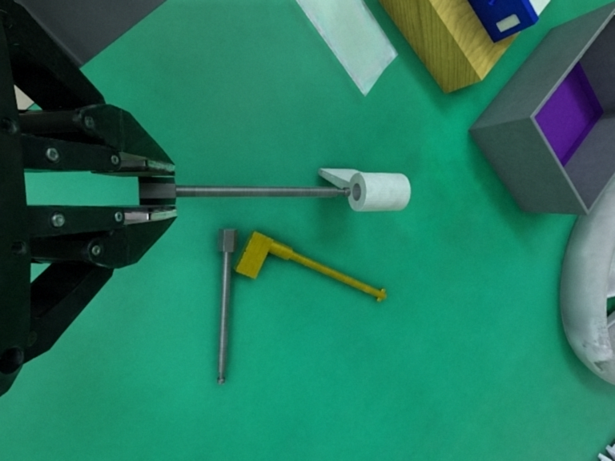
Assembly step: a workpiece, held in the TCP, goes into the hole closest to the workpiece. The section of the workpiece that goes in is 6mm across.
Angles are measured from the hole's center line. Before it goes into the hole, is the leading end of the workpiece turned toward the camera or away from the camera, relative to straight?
away

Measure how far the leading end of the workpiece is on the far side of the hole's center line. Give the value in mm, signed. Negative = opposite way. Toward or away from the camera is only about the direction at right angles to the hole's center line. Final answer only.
-1.7

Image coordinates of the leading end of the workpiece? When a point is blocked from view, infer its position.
[348, 192]

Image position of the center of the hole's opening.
[356, 192]

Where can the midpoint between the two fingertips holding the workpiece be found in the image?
[147, 191]

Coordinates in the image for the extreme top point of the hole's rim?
[356, 183]

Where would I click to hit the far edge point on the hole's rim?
[352, 192]

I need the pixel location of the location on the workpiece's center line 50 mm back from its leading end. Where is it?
[273, 191]

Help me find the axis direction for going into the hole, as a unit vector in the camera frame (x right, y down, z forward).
[0.93, -0.04, 0.36]

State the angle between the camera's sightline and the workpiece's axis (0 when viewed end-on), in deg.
56°

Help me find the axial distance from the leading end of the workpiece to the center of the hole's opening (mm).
6.3 mm

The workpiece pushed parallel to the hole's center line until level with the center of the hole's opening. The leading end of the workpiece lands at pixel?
[357, 192]

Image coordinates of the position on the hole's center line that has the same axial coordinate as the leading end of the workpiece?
[347, 192]
